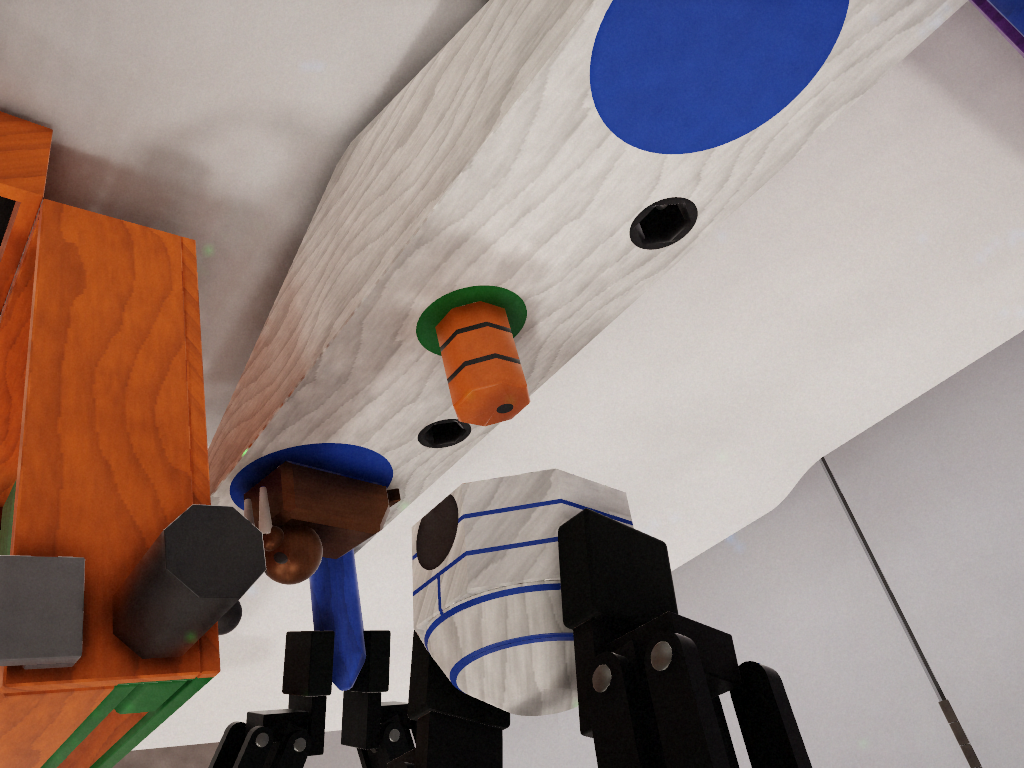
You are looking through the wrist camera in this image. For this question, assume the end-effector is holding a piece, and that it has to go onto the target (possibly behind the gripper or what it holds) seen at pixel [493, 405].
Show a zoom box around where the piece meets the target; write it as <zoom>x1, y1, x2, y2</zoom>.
<zoom>300, 278, 790, 768</zoom>
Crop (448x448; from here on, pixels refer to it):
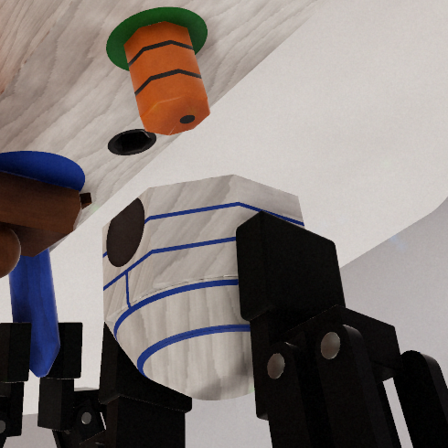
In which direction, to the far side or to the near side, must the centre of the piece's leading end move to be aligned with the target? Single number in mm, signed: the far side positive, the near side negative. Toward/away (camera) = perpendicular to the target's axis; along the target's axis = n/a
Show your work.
Leading end at (204, 230), target at (177, 116)
Gap along the axis ≈ 25.9 mm
Pushed straight on, it lands at (177, 122)
Its miss has a component of 5.3 px to the far side
Scale that way ≈ 2.38 px/mm
Offset = 5.3 / 2.38 = 2.2 mm
Answer: -2.2
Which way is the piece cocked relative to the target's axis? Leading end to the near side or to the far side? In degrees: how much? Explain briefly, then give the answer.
If it were straight, the piece would be seen about 68° from end-on
It's seen about 61° from end-on
Its back end leans 68 - 61 = 7° to the near side, so its leading end points to the far side
Answer: Far side, 7°
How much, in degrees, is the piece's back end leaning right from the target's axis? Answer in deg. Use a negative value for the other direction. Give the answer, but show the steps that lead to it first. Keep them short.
Leading end at (204, 230)
30 mm back along its center line: (223, 383)
If it were straight, that would be at (243, 384)
The difference has a component of 19.6 px left
At about 5.71 px/mm, that's 19.6 / 5.71 = 3.4 mm
Its back end leans asin(3.4 / 30) = 7° that way, so its leading end points right
Answer: -7
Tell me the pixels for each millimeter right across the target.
4.6
